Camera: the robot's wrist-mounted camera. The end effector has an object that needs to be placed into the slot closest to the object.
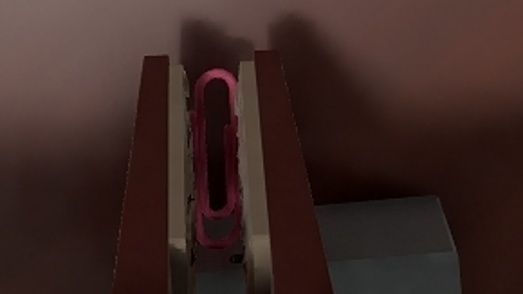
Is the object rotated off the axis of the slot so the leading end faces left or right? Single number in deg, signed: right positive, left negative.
-4

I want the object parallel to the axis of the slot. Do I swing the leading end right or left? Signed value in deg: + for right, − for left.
4

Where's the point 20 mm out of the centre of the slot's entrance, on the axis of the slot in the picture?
(248, 128)

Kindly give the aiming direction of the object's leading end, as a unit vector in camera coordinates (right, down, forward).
[0.07, 0.96, 0.29]

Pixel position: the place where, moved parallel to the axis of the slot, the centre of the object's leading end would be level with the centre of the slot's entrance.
(220, 255)

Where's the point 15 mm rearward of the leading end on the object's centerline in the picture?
(215, 155)

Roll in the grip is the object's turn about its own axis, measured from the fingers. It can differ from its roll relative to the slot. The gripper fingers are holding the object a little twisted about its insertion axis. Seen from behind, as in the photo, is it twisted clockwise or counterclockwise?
Counterclockwise

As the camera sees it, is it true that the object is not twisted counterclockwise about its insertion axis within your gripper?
No

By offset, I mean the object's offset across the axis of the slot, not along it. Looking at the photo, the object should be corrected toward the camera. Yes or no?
Yes

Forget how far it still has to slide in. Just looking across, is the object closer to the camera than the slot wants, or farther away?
farther away

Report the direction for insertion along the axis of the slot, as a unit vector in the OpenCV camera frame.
[0.14, 0.96, 0.25]

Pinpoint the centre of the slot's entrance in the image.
(264, 256)

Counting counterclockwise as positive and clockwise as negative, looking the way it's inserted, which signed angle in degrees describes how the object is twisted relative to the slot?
19°
